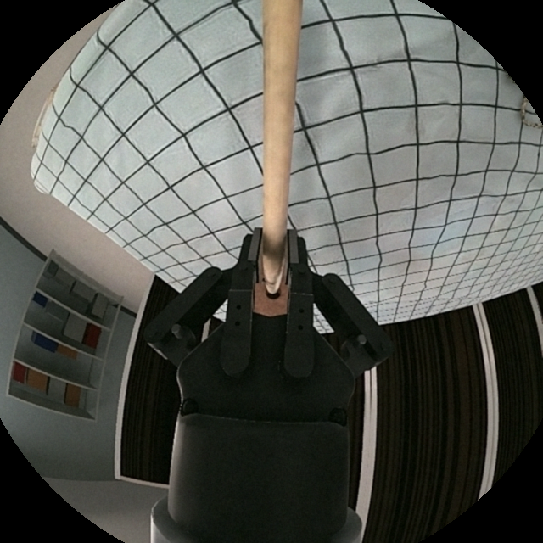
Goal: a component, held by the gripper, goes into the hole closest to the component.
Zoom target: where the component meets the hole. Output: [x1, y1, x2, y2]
[210, 220, 310, 320]
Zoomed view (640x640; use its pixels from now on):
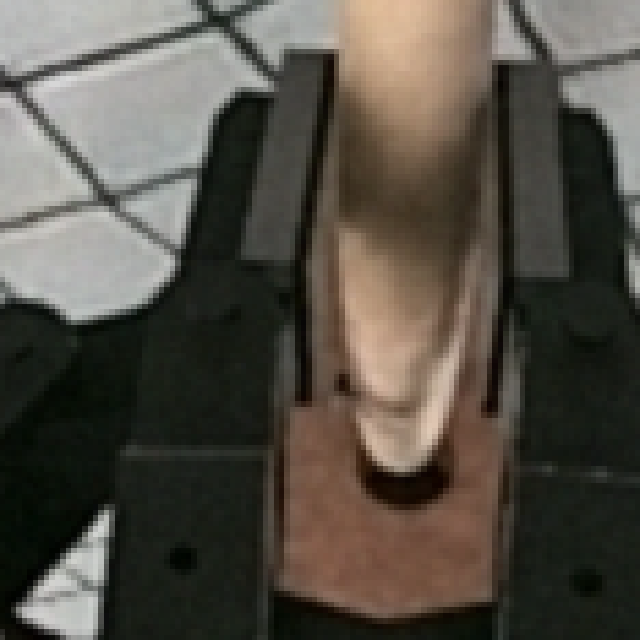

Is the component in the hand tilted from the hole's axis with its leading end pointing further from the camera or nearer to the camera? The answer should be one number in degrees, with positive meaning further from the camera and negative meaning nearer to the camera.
-4.1

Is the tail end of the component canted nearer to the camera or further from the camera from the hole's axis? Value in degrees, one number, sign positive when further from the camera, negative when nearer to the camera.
4.1

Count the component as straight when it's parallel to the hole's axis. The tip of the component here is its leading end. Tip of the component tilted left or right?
Left

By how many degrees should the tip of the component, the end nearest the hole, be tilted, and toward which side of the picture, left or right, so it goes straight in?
1.7° to the right

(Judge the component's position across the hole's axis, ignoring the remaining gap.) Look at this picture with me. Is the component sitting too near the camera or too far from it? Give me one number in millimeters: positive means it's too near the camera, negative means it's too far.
+2.2 mm

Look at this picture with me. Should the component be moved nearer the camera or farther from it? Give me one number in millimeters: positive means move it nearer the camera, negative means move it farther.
-2.2 mm

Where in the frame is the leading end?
(401, 443)

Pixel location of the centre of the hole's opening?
(405, 463)

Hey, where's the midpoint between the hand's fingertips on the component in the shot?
(412, 150)

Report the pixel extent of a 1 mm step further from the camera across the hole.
5.4

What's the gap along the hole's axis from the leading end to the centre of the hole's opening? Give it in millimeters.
11.5 mm

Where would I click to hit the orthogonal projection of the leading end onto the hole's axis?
(405, 430)

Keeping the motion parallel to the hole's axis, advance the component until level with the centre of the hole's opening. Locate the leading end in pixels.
(401, 475)

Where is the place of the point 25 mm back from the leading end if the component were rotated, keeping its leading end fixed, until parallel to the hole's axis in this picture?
(399, 362)
